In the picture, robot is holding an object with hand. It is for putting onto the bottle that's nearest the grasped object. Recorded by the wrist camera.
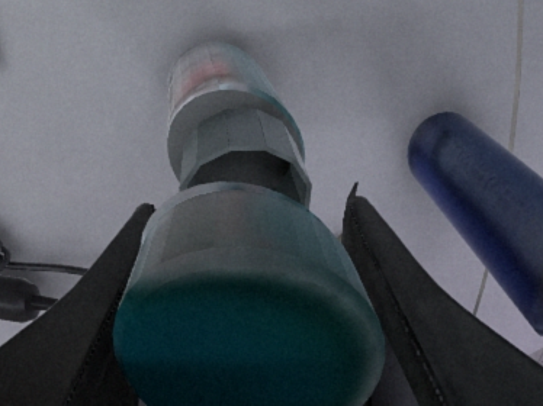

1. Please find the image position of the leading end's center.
(244, 287)
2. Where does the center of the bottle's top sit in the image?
(246, 201)
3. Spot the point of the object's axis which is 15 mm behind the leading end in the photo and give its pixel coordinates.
(239, 341)
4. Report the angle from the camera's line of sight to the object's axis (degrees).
35.4
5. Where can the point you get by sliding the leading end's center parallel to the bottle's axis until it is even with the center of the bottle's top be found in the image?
(235, 199)
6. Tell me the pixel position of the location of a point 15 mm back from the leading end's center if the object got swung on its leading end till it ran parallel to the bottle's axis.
(252, 353)
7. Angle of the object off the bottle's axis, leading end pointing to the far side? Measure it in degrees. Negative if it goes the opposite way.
12.4
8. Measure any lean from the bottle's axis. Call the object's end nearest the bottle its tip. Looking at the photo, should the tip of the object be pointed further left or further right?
It should be pointed further left.
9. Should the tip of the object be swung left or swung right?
It should be swung left.
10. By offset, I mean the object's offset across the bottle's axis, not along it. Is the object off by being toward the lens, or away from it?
Toward the lens, 0.9 mm.
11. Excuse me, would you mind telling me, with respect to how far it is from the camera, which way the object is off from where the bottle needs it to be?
Too near the camera
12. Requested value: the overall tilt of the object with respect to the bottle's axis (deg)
13.7
